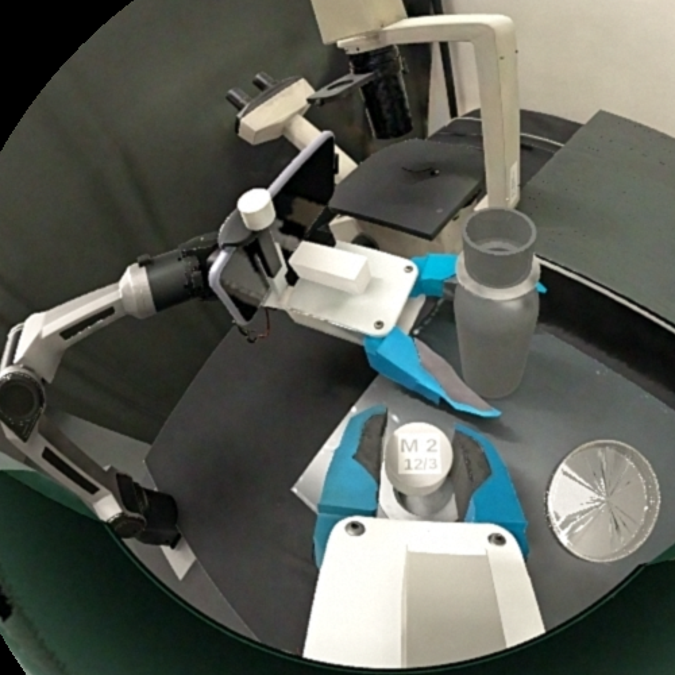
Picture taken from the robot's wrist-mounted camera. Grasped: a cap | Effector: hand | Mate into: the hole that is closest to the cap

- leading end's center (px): (416, 465)
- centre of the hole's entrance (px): (423, 484)
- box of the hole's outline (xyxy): [392, 454, 454, 515]
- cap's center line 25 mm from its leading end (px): (419, 454)
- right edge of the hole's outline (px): (454, 484)
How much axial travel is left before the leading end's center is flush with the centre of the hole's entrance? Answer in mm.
Unclear when looking along the axis: probably 16 to 41 mm. A side view would settle it.
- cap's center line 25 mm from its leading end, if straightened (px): (408, 458)
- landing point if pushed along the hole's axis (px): (421, 469)
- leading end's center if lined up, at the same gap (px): (418, 481)
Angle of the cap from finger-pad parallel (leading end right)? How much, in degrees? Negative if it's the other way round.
1
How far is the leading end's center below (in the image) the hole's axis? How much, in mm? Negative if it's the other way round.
-11.1
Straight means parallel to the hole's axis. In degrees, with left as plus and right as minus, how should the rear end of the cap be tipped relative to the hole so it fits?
+14°
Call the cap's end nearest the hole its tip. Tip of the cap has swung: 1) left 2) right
1
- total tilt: 15 deg
